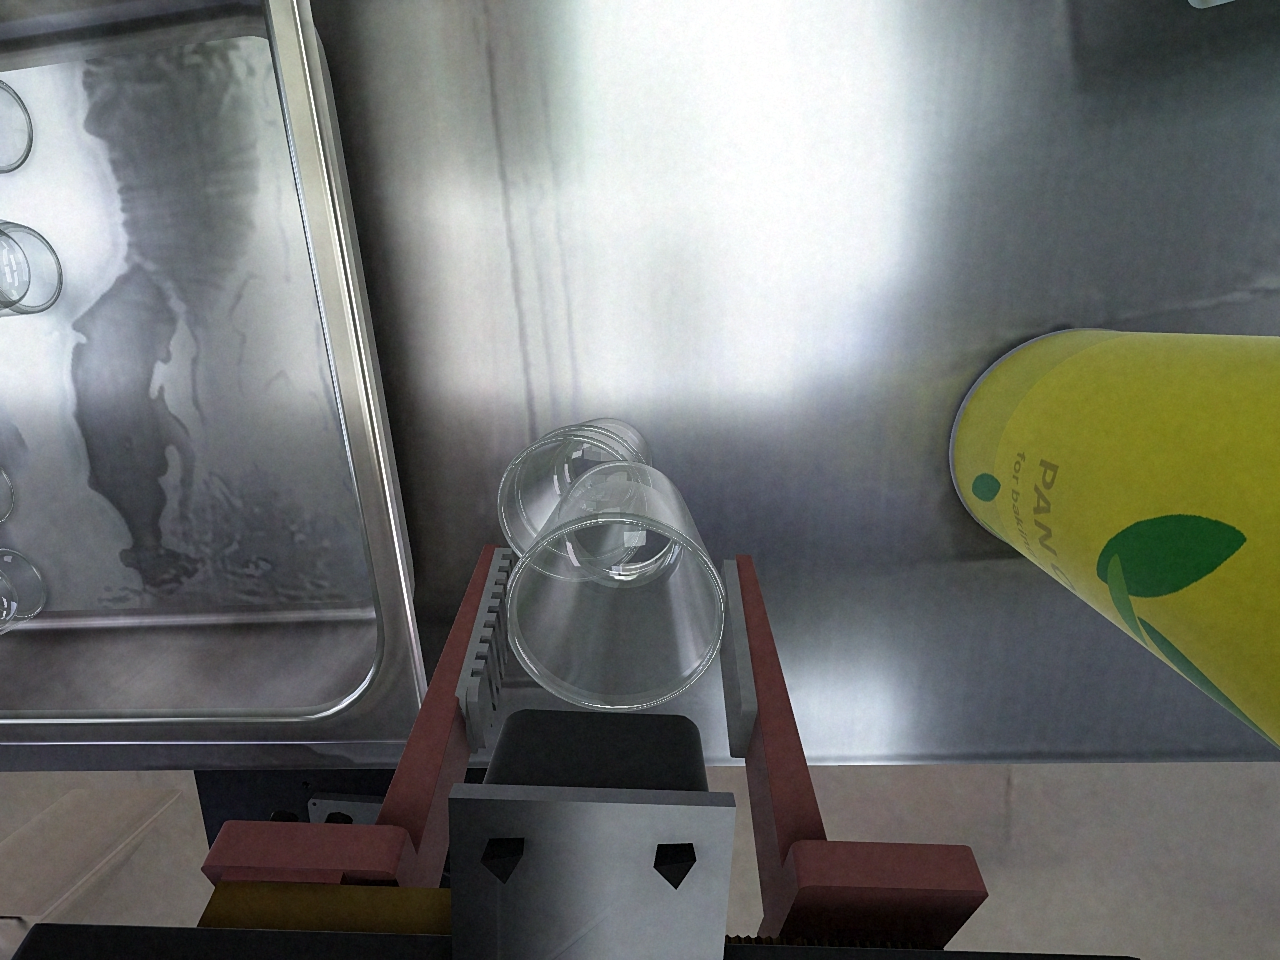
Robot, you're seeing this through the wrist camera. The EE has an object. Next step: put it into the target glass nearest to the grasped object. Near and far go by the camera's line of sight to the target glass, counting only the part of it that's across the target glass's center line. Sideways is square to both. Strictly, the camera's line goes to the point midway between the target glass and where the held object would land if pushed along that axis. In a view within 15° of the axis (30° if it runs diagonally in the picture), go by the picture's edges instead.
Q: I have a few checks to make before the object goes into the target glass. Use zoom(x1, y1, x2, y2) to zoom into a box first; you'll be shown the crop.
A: zoom(490, 290, 900, 700)
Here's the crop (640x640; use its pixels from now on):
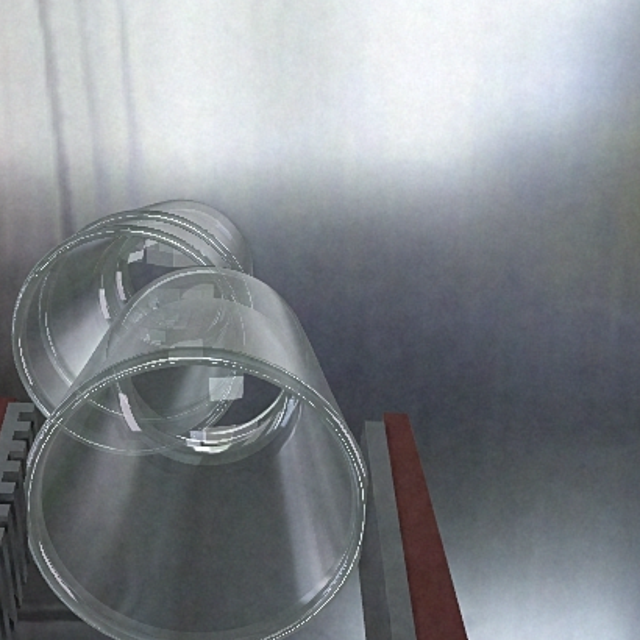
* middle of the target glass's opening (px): (127, 344)
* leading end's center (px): (208, 357)
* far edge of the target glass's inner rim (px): (76, 432)
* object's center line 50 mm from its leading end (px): (197, 482)
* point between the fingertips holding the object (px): (198, 452)
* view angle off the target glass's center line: 21°
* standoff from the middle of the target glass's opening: 11 mm
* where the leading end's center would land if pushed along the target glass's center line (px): (215, 341)
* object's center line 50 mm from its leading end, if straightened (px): (165, 451)
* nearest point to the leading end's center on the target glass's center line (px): (115, 360)
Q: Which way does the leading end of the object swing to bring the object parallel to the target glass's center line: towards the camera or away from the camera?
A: away
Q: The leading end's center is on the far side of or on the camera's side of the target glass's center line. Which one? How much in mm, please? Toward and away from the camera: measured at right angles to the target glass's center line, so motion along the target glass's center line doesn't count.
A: camera's side, 11 mm
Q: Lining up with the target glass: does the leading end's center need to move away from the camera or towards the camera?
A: away
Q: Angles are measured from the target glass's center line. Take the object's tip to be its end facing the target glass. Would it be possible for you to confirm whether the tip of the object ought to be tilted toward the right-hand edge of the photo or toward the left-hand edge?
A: It ought to be tilted toward the right-hand edge.
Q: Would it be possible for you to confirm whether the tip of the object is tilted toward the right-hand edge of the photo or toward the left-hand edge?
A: It is tilted toward the left-hand edge.
